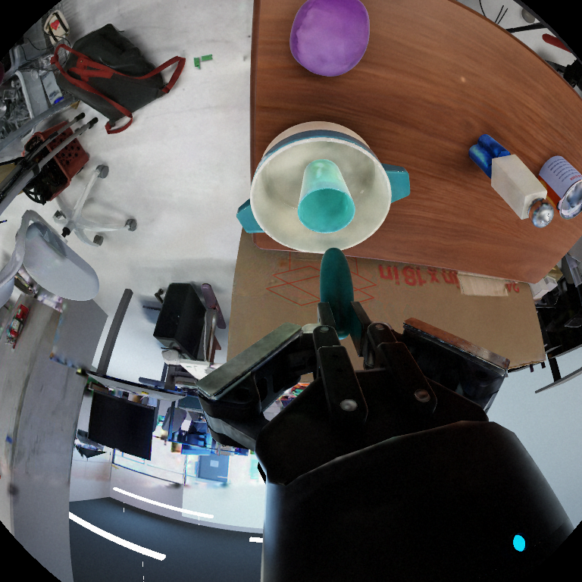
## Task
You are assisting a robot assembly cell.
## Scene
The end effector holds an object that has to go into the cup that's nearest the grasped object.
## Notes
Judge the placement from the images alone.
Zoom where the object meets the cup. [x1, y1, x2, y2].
[220, 170, 410, 360]
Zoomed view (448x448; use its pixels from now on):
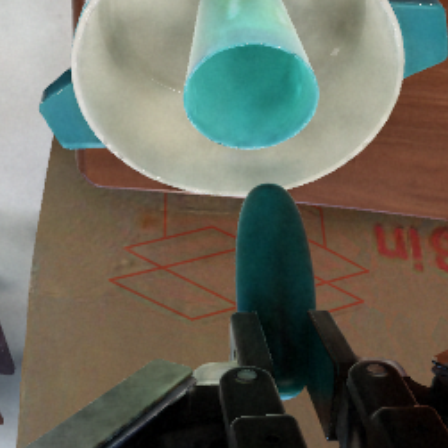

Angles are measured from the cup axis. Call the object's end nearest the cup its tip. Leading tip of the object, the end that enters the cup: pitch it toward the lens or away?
Away

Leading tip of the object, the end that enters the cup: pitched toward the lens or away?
Toward the lens

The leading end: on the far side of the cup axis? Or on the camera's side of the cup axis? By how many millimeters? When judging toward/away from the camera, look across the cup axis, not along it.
12 mm to the far side

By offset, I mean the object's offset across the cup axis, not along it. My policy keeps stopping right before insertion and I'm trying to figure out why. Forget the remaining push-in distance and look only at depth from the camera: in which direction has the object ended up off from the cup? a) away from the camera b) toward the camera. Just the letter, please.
a

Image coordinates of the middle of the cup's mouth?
(251, 99)

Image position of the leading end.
(267, 188)

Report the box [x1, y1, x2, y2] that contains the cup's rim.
[186, 45, 316, 147]

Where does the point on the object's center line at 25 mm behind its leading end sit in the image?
(272, 255)

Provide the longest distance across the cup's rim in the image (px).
130

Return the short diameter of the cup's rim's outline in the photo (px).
102

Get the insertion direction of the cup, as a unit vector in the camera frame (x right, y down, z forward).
[0.03, -0.82, 0.57]

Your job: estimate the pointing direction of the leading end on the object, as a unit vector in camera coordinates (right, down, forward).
[0.02, -0.91, 0.42]

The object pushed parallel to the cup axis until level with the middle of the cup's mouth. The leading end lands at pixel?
(259, 124)
